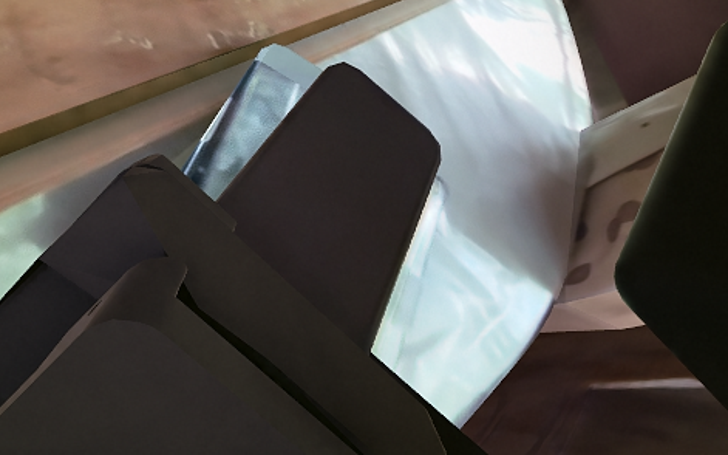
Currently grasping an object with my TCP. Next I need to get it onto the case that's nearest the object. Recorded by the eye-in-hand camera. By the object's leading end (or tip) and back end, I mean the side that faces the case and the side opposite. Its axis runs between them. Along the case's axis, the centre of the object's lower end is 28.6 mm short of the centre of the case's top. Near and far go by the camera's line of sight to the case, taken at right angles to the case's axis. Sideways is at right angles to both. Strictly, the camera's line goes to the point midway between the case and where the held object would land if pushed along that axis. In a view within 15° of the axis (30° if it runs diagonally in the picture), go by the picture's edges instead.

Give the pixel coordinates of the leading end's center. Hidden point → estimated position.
[325, 207]

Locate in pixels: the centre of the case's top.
[281, 203]

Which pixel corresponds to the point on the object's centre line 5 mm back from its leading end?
[331, 203]

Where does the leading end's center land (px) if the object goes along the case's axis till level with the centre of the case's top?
[294, 224]

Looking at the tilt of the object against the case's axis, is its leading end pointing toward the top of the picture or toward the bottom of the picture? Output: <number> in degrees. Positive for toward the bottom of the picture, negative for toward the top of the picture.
1

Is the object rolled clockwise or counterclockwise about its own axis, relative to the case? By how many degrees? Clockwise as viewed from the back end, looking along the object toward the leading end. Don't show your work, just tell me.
13° clockwise

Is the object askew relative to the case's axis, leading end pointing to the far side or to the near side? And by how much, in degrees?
1° to the near side

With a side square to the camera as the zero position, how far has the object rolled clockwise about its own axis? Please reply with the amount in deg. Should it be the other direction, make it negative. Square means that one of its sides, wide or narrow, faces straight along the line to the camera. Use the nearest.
-22
